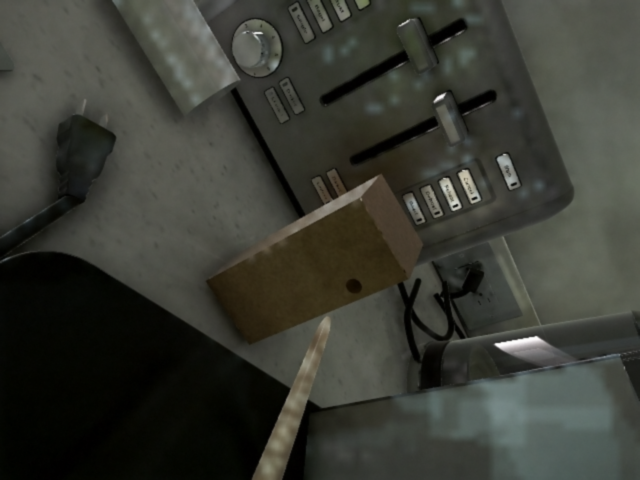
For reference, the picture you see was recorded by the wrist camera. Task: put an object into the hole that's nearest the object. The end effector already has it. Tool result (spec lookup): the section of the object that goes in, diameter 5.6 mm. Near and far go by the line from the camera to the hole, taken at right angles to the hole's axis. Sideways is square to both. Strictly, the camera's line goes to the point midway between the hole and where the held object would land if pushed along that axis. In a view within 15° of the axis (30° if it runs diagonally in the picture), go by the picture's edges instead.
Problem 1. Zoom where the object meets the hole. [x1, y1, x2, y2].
[300, 260, 400, 360]
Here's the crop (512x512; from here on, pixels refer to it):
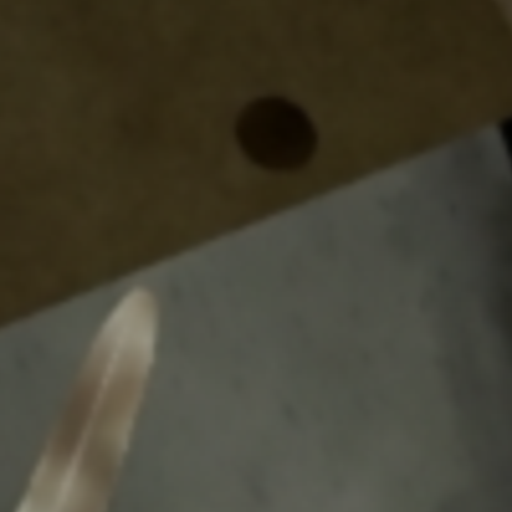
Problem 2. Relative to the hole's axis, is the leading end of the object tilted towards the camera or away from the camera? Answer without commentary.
away
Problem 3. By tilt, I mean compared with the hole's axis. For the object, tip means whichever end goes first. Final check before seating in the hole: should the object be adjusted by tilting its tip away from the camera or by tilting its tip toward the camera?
It should be adjusted by tilting its tip 19° toward the camera.
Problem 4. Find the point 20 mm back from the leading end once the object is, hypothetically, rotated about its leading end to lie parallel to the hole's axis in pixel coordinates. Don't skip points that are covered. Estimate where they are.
(64, 425)
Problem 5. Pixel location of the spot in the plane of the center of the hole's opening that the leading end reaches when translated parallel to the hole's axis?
(238, 145)
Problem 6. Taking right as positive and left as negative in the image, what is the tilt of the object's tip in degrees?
-4°
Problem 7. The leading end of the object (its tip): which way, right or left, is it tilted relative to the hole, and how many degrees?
Left, 4°
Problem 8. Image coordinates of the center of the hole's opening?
(275, 134)
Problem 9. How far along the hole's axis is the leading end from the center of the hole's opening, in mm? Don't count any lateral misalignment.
30.0 mm
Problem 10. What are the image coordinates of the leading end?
(142, 300)
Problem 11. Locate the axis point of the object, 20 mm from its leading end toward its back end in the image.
(113, 376)
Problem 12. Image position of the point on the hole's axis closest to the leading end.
(182, 289)
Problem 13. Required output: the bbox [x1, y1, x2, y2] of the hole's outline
[234, 96, 317, 171]
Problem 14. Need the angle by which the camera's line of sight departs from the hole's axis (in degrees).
33
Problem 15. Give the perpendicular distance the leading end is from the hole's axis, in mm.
4.4
